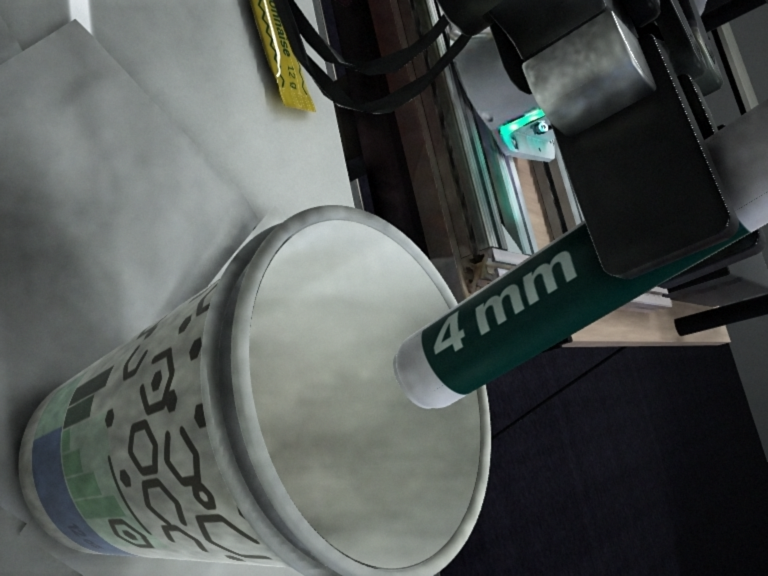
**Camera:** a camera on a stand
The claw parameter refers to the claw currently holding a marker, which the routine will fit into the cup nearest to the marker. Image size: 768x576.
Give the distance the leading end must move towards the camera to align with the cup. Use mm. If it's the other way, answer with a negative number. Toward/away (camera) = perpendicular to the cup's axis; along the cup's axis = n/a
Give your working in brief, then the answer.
Leading end at (415, 378), cup at (388, 382)
Gap along the axis ≈ 7.6 mm
Pushed straight in, it lands at (390, 386)
Its miss has a component of 0.3 px further from the camera
Scale that way ≈ 2.54 px/mm
Offset = 0.3 / 2.54 = 0.1 mm
Final answer: 0.1

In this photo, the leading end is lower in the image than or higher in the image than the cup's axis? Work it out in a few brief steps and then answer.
Leading end at (415, 378), cup at (388, 382)
Gap along the axis ≈ 7.6 mm
Pushed straight in, it lands at (390, 386)
Its miss has a component of 3.8 px toward the bottom of the picture
Scale that way ≈ 4.27 px/mm
Offset = 3.8 / 4.27 = 0.9 mm
Final answer: Lower

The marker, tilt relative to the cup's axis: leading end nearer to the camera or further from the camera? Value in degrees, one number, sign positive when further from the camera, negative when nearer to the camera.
-2

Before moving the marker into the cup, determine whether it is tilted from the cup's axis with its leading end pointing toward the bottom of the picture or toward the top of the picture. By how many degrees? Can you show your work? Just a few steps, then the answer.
Leading end at (415, 378)
50 mm back along its center line: (602, 263)
If it were straight, that would be at (625, 319)
The difference has a component of 61.0 px toward the top of the picture
At about 5.27 px/mm, that's 61.0 / 5.27 = 11.6 mm
Its rear end leans asin(11.6 / 50) = 13° that way, so its leading end points toward the bottom of the picture
Final answer: Down, 13 deg
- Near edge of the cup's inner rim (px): (258, 418)
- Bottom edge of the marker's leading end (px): (431, 409)
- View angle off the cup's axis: 53 deg
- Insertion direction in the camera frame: [-0.77, 0.30, 0.57]
